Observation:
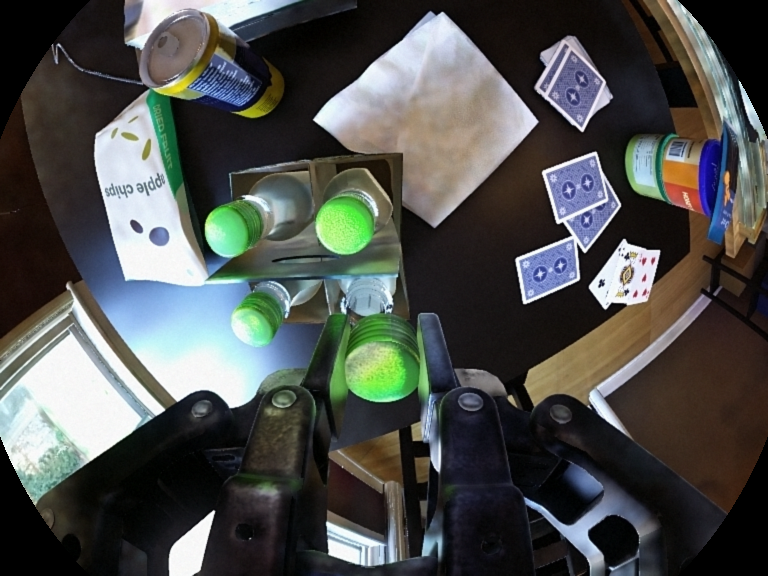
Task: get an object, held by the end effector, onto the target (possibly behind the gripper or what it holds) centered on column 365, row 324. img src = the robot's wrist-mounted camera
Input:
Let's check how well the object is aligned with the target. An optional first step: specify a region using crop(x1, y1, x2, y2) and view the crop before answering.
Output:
crop(250, 200, 480, 430)
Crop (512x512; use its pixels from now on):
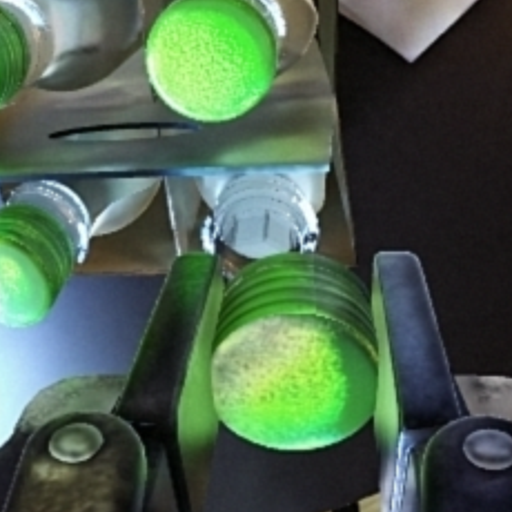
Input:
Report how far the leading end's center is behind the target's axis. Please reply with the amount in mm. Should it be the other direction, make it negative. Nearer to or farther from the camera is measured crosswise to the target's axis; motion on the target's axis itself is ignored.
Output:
-13.5
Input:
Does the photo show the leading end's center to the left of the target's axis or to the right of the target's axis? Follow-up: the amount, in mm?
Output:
Right, 7.3 mm
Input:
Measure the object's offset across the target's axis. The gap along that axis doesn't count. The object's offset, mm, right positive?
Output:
7.3 mm
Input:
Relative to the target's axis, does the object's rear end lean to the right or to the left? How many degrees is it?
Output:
Left, 1°
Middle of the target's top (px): x=256, y=277
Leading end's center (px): x=294, y=321
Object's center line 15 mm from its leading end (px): x=294, y=379
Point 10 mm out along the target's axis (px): x=255, y=303
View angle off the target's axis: 32°
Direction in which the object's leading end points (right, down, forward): [0.00, -0.38, 0.93]
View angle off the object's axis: 33°
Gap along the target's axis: 35.1 mm
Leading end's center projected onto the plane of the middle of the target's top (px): x=292, y=224
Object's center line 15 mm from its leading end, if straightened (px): x=296, y=381
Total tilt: 2°
